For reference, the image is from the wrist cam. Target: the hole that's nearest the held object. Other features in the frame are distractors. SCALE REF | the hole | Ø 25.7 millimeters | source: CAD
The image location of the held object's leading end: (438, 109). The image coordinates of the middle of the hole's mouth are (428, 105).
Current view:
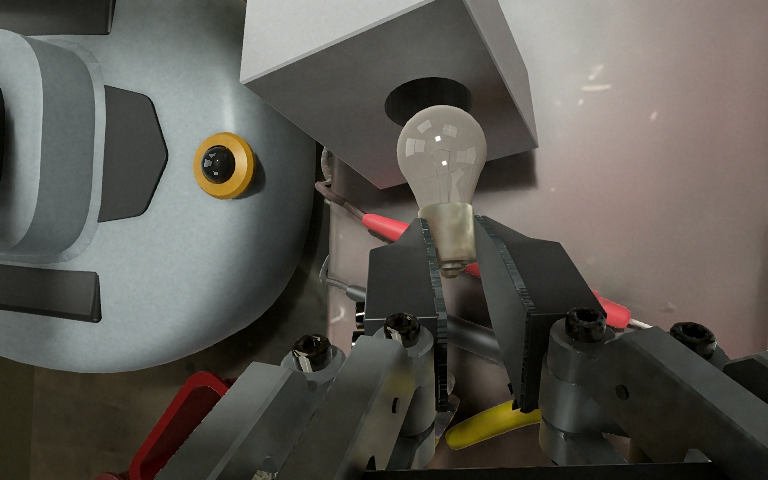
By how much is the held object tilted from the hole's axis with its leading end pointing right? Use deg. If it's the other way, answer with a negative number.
-0.2

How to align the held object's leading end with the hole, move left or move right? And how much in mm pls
left, 3 mm

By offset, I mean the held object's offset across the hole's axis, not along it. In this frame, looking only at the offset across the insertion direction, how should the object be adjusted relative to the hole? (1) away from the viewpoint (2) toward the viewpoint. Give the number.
1

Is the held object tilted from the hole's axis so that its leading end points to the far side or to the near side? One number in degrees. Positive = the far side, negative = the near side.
-9.6

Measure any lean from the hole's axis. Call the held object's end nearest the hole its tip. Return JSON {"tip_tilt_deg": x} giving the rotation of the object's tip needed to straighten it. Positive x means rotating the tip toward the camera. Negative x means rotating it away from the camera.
{"tip_tilt_deg": -9.6}
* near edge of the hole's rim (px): (425, 77)
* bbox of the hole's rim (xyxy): [384, 77, 472, 129]
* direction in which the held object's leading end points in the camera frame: [-0.05, -0.98, 0.18]
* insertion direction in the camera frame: [-0.02, -0.94, 0.34]
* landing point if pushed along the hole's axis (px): (437, 100)
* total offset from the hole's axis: 4 mm
